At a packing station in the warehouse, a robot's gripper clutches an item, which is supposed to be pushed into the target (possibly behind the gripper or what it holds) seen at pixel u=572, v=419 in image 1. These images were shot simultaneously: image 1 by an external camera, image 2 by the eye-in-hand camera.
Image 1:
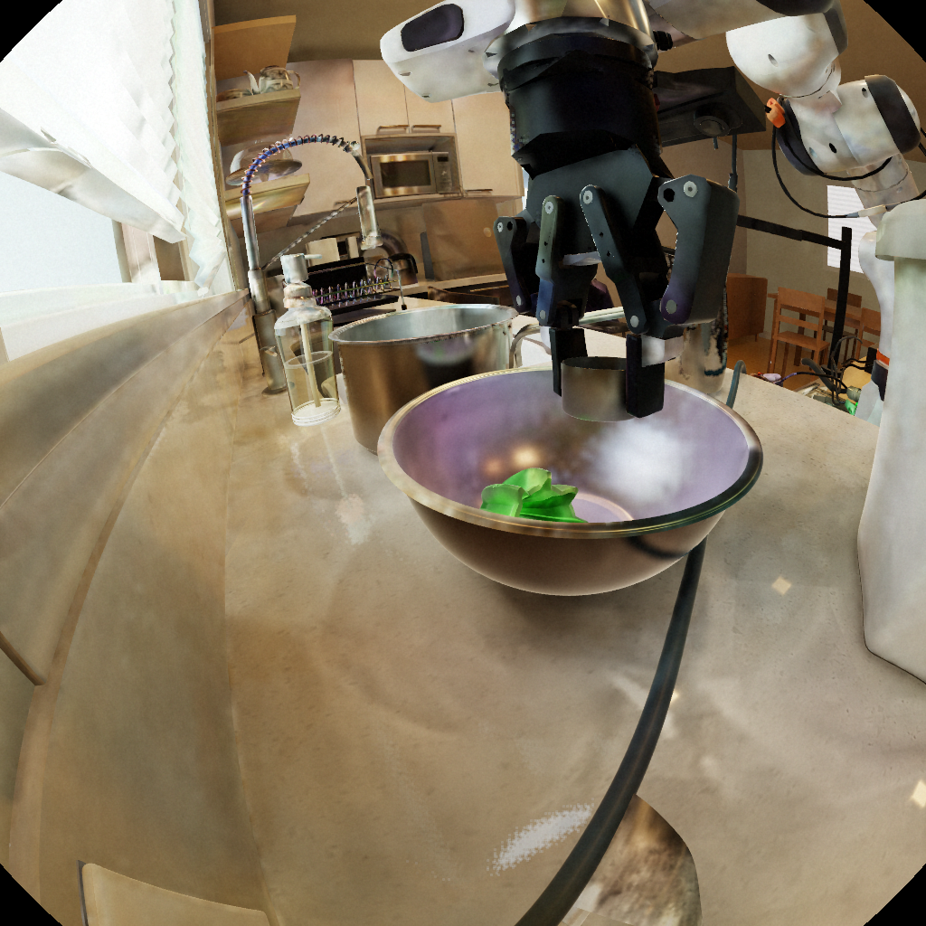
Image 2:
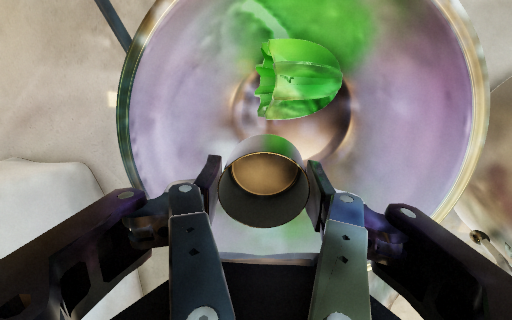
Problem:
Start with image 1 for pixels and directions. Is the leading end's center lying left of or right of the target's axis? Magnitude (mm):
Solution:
Right, 15 mm
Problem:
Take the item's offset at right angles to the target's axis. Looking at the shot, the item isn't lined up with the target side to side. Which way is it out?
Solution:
Right
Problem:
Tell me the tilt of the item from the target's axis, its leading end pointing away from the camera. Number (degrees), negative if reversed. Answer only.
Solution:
-7
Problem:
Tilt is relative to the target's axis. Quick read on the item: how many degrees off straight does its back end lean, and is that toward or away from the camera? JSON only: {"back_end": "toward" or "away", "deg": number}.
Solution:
{"back_end": "away", "deg": 7}
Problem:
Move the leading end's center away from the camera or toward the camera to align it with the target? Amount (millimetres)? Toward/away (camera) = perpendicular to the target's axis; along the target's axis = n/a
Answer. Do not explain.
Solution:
Away, 1 mm
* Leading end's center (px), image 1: (601, 411)
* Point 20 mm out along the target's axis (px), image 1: (572, 383)
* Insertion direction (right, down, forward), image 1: [0.10, 0.87, 0.48]
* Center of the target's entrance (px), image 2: (287, 148)
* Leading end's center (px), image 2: (264, 167)
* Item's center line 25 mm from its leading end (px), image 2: (265, 191)
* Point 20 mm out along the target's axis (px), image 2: (287, 161)
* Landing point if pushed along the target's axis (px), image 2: (265, 163)
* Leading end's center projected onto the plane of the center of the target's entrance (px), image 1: (601, 421)
